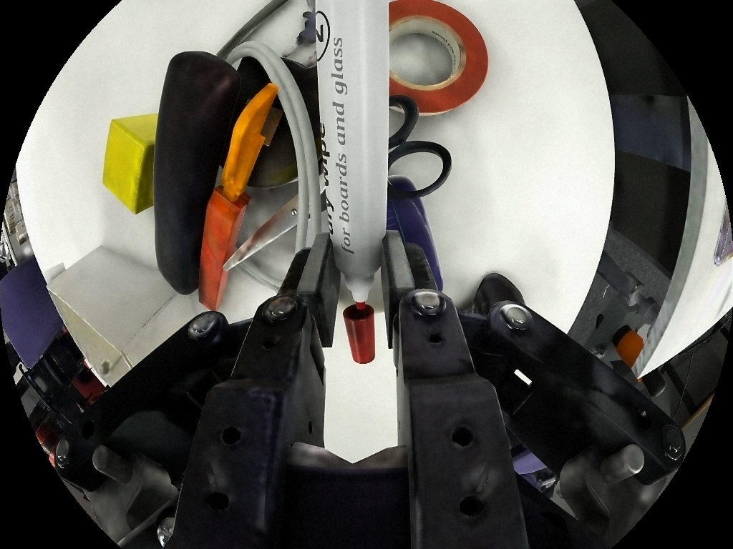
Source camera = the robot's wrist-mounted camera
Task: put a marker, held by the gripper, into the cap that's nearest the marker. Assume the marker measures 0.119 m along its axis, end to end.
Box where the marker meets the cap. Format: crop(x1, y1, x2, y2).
crop(290, 220, 450, 380)
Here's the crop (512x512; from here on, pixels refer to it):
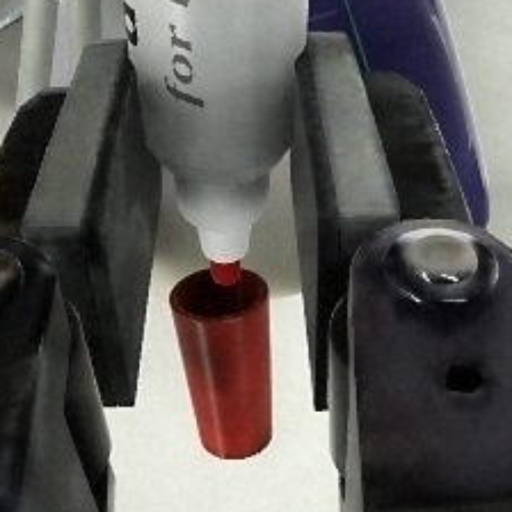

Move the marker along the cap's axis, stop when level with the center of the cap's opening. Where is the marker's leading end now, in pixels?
(230, 319)

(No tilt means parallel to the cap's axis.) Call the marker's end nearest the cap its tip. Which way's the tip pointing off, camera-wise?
Away from the camera.

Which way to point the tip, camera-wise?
Toward the camera.

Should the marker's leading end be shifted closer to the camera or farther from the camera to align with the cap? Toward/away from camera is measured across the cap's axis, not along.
farther

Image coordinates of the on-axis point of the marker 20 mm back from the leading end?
(221, 164)

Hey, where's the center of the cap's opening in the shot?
(218, 291)

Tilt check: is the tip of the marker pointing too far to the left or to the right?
left

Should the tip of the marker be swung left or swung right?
It should be swung right.

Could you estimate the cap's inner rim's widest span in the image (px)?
85

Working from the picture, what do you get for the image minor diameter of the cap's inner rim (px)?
46

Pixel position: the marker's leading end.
(226, 279)

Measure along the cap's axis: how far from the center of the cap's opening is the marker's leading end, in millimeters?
7 mm

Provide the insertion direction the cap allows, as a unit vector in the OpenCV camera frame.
[0.08, 0.90, 0.42]

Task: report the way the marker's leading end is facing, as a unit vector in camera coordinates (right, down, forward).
[0.01, 0.77, 0.64]

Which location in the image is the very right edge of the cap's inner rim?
(261, 286)

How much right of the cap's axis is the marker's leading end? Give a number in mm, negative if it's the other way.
1

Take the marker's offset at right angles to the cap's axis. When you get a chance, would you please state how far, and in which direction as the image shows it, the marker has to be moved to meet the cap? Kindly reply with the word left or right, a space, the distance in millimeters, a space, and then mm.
left 1 mm

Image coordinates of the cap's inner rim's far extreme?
(216, 269)
